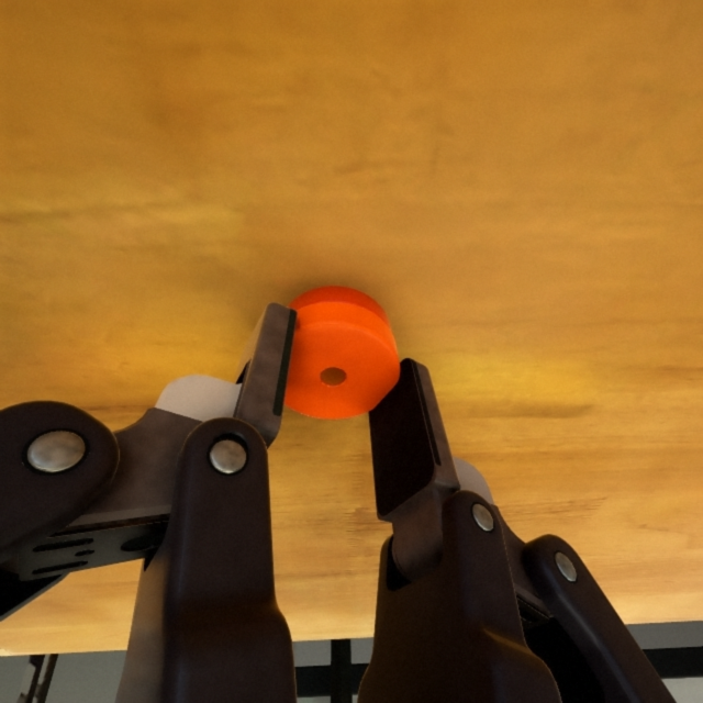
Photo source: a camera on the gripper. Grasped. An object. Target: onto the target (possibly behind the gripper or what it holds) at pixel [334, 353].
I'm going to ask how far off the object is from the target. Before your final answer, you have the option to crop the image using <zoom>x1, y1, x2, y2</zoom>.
<zoom>220, 260, 420, 460</zoom>
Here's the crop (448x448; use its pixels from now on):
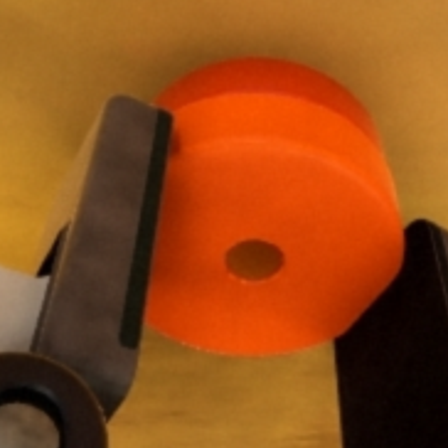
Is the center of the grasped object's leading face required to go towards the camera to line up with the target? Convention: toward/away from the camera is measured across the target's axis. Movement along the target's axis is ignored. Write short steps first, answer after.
Leading end at (254, 209), target at (257, 208)
Gap along the axis ≈ 4.3 mm
Pushed straight on, it lands at (254, 189)
Its miss has a component of 18.6 px towards the camera
Scale that way ≈ 5.9 px/mm
Offset = 18.6 / 5.9 = 3.2 mm
So: No
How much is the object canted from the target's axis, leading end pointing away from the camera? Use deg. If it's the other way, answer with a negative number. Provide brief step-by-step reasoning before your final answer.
Leading end at (254, 209)
10 mm back along its center line: (253, 264)
If it were straight, that would be at (253, 261)
The difference has a component of 3.1 px away from the camera
At about 6.24 px/mm, that's 3.1 / 6.24 = 0.5 mm
Its back end leans asin(0.5 / 10) = 3° that way, so its leading end points towards the camera
So: -3
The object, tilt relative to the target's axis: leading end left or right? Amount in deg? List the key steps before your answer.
Leading end at (254, 209)
10 mm back along its center line: (253, 264)
If it were straight, that would be at (253, 261)
The difference has a component of 0.3 px right
At about 8.37 px/mm, that's 0.3 / 8.37 = 0.0 mm
Its back end leans asin(0.0 / 10) = 0° that way
So: 0°
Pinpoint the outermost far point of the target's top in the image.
(256, 305)
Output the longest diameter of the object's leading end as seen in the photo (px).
284
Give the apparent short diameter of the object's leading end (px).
215
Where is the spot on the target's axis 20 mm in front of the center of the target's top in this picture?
(256, 314)
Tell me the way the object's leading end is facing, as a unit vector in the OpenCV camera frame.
[-0.03, -0.65, 0.76]
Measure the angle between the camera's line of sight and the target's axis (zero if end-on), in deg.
38
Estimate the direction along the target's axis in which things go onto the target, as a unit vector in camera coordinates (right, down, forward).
[-0.03, -0.61, 0.79]
